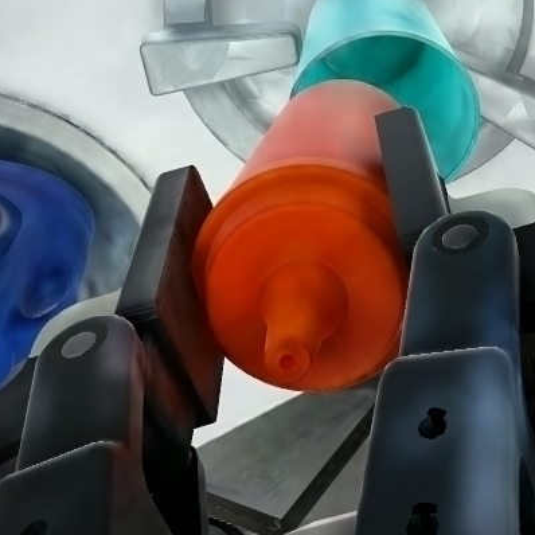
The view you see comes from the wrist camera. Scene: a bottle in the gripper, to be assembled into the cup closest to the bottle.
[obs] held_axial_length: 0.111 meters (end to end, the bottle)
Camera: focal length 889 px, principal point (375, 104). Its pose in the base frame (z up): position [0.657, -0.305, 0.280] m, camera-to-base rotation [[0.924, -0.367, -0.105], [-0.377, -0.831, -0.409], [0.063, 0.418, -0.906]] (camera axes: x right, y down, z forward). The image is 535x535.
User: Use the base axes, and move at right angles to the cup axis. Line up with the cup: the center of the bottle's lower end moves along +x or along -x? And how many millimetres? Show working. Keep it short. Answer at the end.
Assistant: Move right ≈ 10.7 mm, along [0.96, -0.29, 0.00]
Move farther from the camera ≈ -1.8 mm, along [-0.29, -0.96, 0.00]
x: 10.7 × 0.96 + -1.8 × -0.29 = 10.8 mm
Final answer: 10.8 mm +x
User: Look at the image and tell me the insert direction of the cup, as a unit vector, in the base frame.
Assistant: [0.00, 0.00, -1.00]
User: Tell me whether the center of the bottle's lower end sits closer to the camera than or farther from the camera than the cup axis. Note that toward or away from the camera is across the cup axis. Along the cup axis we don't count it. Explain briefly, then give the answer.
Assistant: Leading end at (343, 151), cup at (384, 122)
Gap along the axis ≈ 9.7 mm
Pushed straight in, it lands at (342, 133)
Its miss has a component of 6.4 px farther from the camera
Scale that way ≈ 3.58 px/mm
Offset = 6.4 / 3.58 = 1.8 mm
Final answer: farther
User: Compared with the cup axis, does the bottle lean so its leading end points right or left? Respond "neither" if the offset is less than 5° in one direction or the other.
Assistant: neither
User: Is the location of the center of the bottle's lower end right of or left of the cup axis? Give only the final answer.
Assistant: left
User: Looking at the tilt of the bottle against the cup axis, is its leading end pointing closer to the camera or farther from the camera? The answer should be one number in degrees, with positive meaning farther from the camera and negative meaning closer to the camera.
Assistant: 14
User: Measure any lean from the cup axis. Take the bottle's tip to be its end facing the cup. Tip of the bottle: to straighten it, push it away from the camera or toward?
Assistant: Toward
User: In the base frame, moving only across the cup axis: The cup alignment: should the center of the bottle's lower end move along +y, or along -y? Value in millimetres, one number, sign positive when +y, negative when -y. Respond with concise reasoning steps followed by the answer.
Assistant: Move right ≈ 10.7 mm, along [0.96, -0.29, 0.00]
Move farther from the camera ≈ -1.8 mm, along [-0.29, -0.96, 0.00]
y: 10.7 × -0.29 + -1.8 × -0.96 = -1.4 mm
Final answer: -1.4
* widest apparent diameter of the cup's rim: 184 px
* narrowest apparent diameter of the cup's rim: 164 px
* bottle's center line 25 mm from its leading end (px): (337, 179)
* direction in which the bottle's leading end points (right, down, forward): [0.02, -0.18, 0.98]
